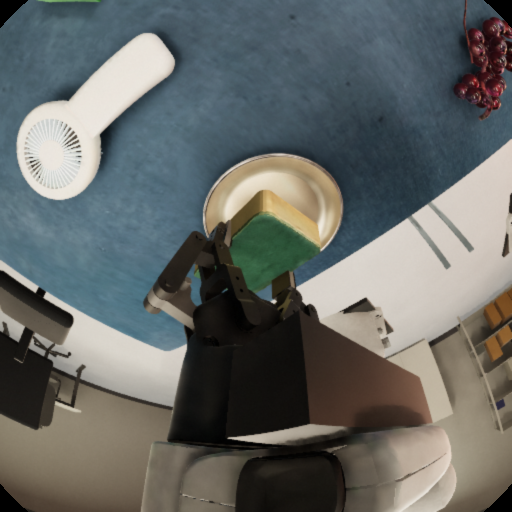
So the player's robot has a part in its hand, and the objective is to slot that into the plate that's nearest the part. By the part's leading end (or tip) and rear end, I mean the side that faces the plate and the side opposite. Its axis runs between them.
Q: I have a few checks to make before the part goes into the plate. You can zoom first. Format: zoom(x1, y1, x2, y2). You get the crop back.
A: zoom(110, 90, 400, 380)
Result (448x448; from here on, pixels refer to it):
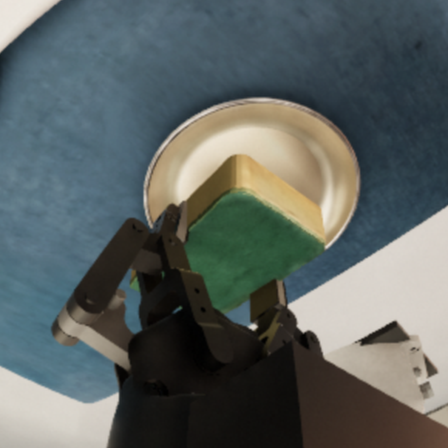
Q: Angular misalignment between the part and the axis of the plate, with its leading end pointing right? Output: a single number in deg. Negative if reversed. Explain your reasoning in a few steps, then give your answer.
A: Leading end at [223, 232]
20 mm back along its center line: [222, 257]
If it were straight, that would be at [225, 254]
The difference has a component of 3.7 px left
At about 1.73 px/mm, that's 3.7 / 1.73 = 2.1 mm
Its rear end leans asin(2.1 / 20) = 6° that way, so its leading end points right
=> +6
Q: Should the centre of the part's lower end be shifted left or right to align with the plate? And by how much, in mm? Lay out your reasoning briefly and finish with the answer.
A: Leading end at [223, 232], plate at [255, 204]
Gap along the axis ≈ 12.7 mm
Pushed straight in, it lands at [222, 219]
Its miss has a component of 35.4 px left
Scale that way ≈ 1.58 px/mm
Offset = 35.4 / 1.58 = 22.4 mm
=> 22.4 mm right
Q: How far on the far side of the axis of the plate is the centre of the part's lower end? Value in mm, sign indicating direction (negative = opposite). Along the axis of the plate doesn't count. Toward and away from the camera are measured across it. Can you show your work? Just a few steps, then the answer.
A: Leading end at [223, 232], plate at [255, 204]
Gap along the axis ≈ 12.7 mm
Pushed straight in, it lands at [222, 219]
Its miss has a component of 10.1 px to the far side
Scale that way ≈ 1.25 px/mm
Offset = 10.1 / 1.25 = 8.1 mm
=> +8.1
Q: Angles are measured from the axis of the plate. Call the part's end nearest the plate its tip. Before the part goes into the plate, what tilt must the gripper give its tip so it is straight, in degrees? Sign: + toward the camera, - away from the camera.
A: -7°
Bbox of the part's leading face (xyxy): [133, 146, 327, 289]
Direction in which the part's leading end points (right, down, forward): [0.02, -0.79, 0.62]
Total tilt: 9°
